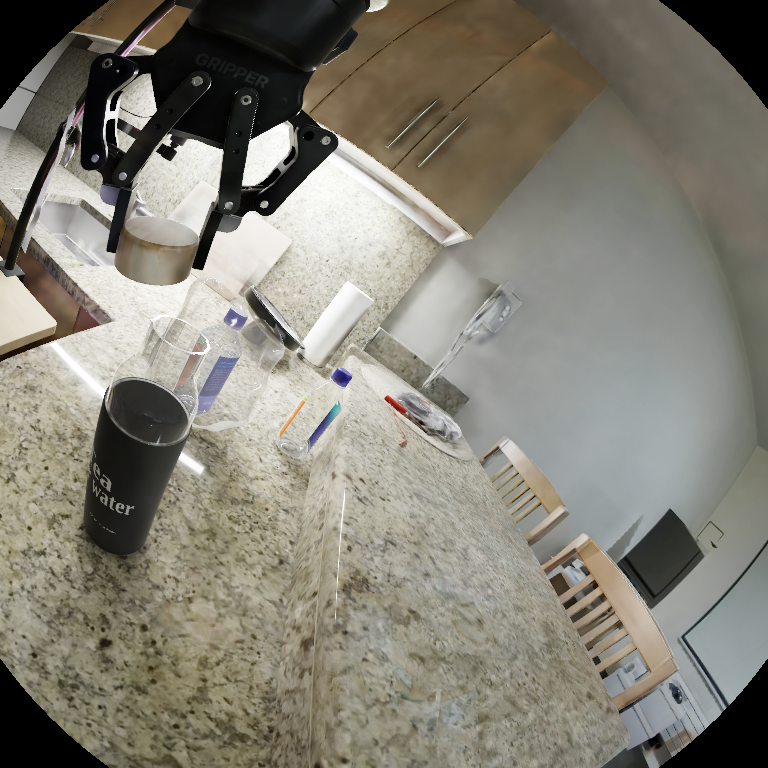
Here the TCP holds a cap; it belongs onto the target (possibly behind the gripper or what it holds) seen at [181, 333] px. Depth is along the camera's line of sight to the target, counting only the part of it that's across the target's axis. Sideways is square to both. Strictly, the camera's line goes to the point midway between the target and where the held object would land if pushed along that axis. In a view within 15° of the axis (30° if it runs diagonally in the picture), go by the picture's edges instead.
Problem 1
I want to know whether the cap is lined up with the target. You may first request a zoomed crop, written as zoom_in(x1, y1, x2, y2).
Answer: zoom_in(40, 200, 260, 420)
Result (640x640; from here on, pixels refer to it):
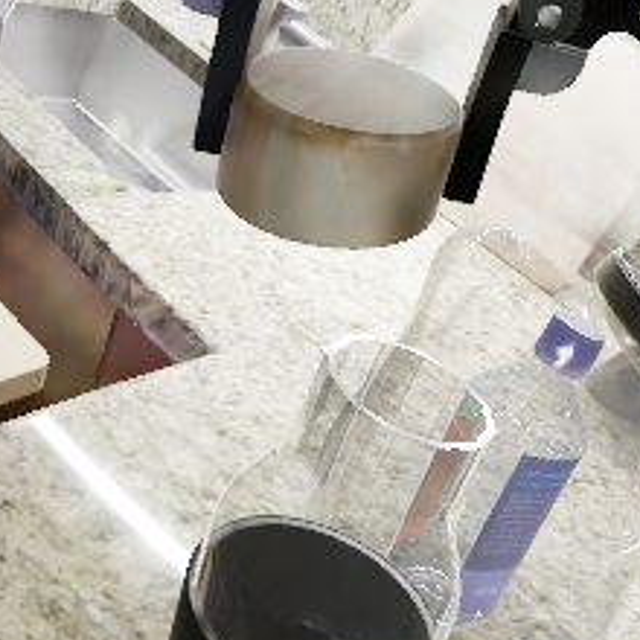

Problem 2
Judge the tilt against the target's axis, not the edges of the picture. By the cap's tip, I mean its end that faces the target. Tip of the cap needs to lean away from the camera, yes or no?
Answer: No

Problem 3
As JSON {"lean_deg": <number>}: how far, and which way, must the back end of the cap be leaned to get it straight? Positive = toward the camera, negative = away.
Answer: {"lean_deg": -10}

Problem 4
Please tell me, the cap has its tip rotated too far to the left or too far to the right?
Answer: Too far to the right.

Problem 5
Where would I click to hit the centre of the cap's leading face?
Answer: (326, 191)

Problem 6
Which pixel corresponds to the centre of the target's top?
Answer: (412, 389)

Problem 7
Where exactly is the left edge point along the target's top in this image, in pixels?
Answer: (327, 348)

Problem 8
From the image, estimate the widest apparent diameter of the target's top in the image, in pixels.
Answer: 186 px

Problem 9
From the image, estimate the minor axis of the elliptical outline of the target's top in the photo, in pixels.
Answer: 83 px

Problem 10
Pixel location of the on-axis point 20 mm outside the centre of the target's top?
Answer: (451, 311)

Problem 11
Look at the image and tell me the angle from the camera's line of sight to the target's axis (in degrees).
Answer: 65 deg

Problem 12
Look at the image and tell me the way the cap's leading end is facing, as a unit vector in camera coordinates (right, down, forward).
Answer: [-0.52, 0.72, 0.46]

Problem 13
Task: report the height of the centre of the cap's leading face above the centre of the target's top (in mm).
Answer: 29.2 mm

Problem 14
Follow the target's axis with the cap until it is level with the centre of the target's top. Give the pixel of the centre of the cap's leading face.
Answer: (271, 312)
